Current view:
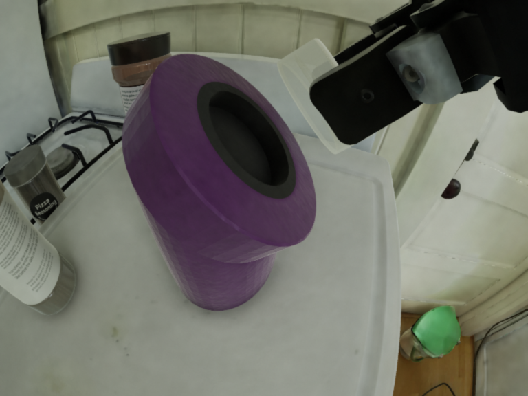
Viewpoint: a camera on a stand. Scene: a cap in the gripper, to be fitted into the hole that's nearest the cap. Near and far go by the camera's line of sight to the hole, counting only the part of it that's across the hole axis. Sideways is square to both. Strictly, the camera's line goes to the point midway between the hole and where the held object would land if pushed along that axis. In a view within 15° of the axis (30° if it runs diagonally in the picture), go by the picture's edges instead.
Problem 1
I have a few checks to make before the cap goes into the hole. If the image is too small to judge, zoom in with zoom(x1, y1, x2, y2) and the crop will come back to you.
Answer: zoom(180, 30, 430, 280)
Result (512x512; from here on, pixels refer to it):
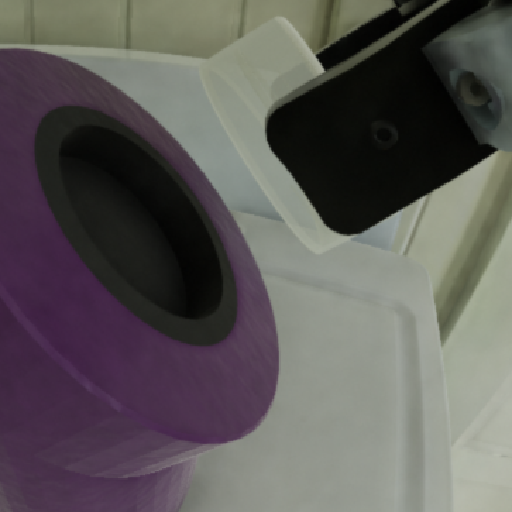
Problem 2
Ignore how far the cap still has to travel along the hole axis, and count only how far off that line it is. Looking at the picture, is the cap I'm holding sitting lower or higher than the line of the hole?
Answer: lower
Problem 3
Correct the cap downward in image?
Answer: No
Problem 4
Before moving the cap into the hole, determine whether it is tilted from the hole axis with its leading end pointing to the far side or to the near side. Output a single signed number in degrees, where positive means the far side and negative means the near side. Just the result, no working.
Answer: -1
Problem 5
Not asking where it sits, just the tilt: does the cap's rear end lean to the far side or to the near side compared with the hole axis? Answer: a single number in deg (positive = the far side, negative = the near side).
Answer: 1
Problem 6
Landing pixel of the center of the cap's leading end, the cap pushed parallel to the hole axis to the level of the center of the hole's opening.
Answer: [169, 222]
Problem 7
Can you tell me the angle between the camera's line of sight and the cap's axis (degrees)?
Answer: 81°
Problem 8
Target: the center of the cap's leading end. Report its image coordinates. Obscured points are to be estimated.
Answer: [266, 156]
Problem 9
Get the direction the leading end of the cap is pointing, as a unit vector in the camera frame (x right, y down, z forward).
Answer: [-0.78, 0.39, 0.49]
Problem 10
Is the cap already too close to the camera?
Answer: No
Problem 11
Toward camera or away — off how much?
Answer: 5.5 mm away from the camera.
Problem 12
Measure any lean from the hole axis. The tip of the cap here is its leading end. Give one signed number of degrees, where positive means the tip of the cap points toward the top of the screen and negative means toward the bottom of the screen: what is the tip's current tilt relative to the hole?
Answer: 3
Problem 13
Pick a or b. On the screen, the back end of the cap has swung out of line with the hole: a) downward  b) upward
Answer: a
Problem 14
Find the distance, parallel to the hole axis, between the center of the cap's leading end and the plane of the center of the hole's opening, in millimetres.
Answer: 25.3 mm
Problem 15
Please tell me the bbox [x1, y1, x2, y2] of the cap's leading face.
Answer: [198, 64, 321, 254]
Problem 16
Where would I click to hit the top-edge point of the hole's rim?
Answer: [81, 125]
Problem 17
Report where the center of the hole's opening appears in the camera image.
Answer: [150, 215]
